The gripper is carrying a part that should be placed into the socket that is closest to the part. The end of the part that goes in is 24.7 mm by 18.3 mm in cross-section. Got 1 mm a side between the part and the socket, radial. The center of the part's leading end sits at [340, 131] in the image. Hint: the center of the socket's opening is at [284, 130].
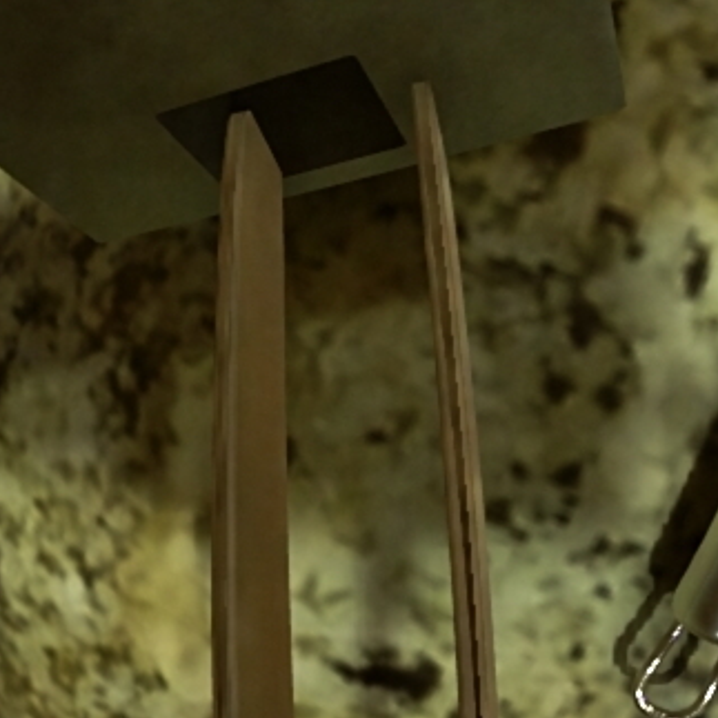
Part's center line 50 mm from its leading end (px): [358, 542]
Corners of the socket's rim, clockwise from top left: [152, 115], [354, 53], [407, 145], [228, 192]
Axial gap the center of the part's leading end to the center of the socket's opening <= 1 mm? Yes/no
Yes
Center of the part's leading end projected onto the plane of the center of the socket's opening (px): [340, 125]
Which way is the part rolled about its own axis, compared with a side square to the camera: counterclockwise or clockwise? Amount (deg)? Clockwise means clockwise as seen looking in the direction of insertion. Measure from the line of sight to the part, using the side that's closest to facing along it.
Counterclockwise, 11°
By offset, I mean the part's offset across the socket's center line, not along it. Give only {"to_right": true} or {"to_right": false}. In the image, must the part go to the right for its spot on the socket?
{"to_right": false}
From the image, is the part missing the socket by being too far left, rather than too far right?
No
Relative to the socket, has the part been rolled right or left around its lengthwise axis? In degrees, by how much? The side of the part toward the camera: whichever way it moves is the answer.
Right, 9°
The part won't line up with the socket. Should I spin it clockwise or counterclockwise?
Spin it 9° counterclockwise.
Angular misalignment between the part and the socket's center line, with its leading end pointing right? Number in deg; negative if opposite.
1
